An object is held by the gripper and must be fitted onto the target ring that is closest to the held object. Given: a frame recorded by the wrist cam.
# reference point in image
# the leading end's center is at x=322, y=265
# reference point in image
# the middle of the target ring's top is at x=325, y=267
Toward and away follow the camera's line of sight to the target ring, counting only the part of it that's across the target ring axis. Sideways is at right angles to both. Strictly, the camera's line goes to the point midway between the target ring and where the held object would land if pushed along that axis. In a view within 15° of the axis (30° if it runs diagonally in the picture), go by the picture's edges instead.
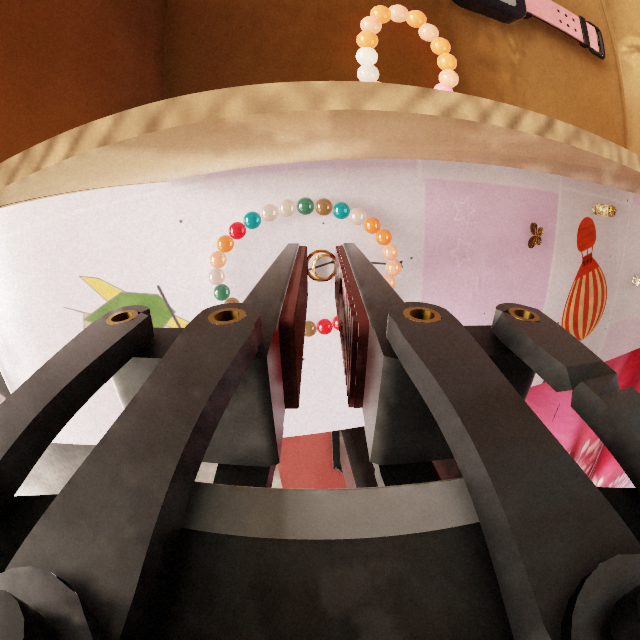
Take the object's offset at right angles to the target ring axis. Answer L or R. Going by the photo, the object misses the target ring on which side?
L
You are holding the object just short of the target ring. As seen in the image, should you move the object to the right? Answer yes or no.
Yes
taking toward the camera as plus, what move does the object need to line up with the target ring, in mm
-7.6 mm
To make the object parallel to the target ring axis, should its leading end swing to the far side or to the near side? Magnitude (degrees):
Can't tell exactly from this view: probably between 32° to the near side and 3° to the near side. I'd look again from closer, or from another side.
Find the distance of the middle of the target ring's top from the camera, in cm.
14.7 cm
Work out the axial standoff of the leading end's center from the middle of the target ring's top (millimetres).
20.9 mm
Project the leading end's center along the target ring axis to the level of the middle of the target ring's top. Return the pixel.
x=315, y=253
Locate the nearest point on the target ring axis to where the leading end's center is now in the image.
x=333, y=280
